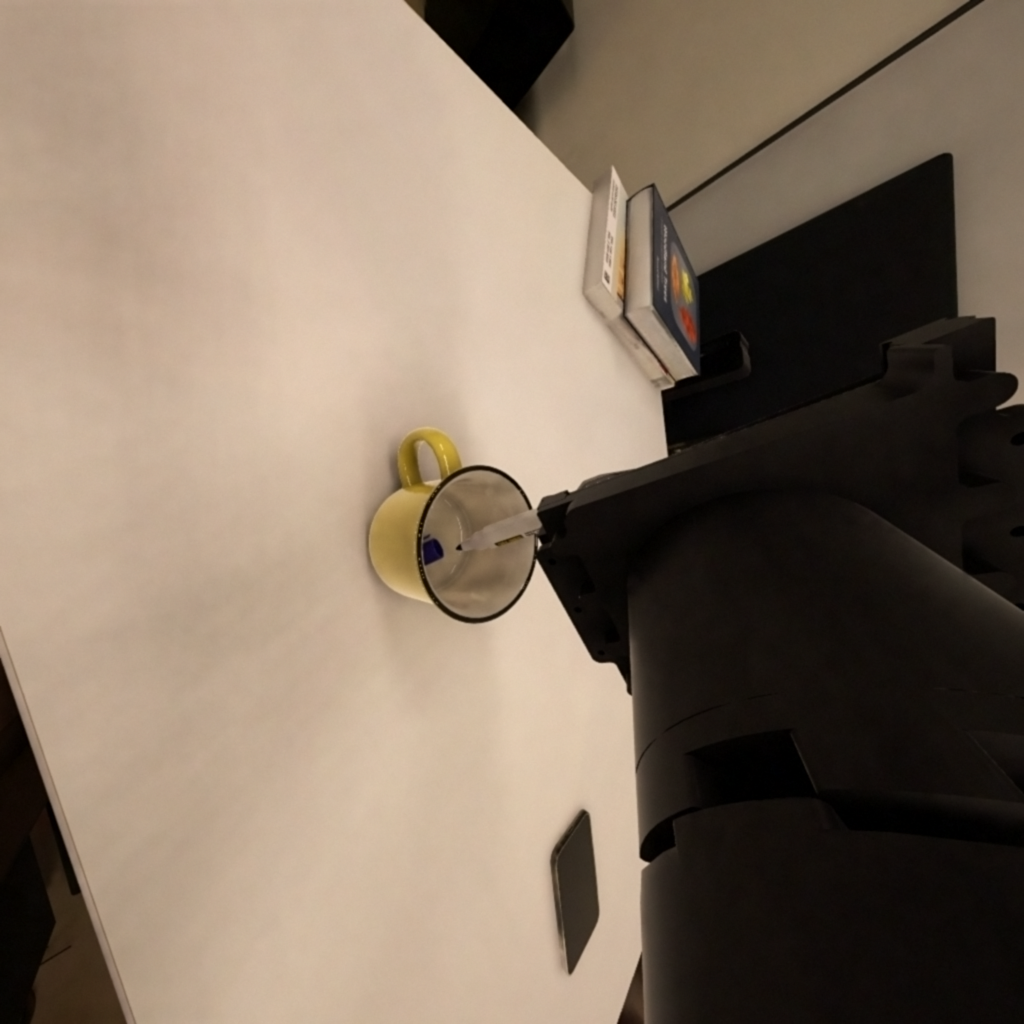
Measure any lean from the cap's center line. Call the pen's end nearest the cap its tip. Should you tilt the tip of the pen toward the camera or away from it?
toward
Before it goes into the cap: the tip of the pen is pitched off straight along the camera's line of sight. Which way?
Away from the lens
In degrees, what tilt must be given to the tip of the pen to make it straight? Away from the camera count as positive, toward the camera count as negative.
-20°
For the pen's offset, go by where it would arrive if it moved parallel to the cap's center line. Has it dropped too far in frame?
Yes
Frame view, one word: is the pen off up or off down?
down
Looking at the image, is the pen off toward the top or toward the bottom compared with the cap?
It's off toward the bottom of the image.
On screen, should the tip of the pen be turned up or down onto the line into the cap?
down
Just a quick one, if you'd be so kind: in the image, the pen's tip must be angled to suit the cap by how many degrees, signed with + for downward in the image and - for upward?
+5°
